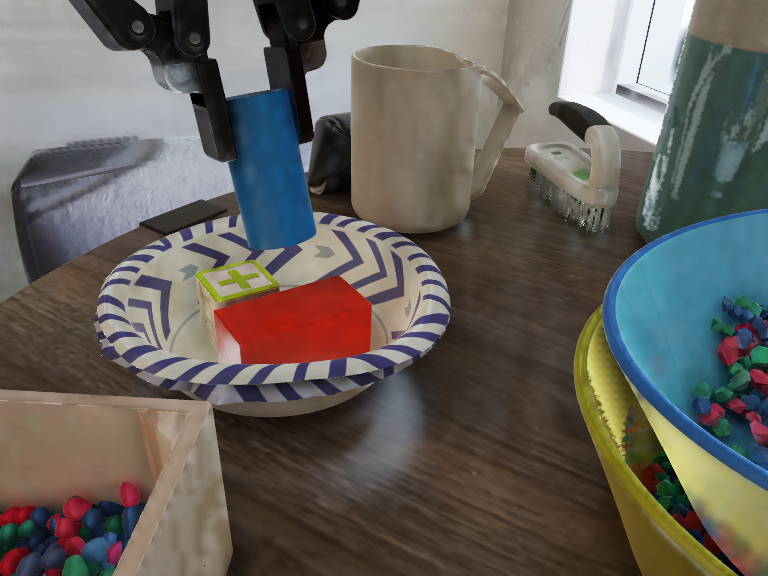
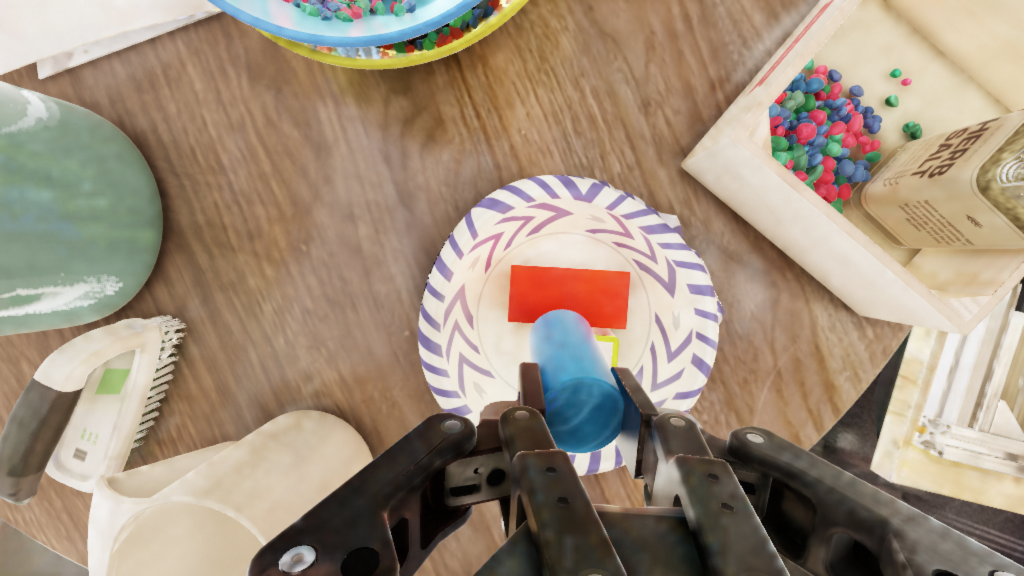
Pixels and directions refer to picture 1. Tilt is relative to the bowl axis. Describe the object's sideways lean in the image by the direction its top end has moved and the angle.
Left, 9.3°
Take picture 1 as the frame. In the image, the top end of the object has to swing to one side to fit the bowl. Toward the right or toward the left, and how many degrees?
Toward the right, 9.3°
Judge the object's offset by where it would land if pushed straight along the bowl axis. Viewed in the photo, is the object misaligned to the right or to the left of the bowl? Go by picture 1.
Right
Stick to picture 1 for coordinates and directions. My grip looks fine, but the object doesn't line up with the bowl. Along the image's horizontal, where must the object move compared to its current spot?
To the left of it.
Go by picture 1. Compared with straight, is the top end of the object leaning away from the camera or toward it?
Away
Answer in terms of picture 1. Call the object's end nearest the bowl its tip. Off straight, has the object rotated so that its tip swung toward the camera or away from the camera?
Toward the camera
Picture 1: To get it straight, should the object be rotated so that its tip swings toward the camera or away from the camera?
Away from the camera
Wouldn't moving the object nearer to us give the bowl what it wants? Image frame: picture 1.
Yes
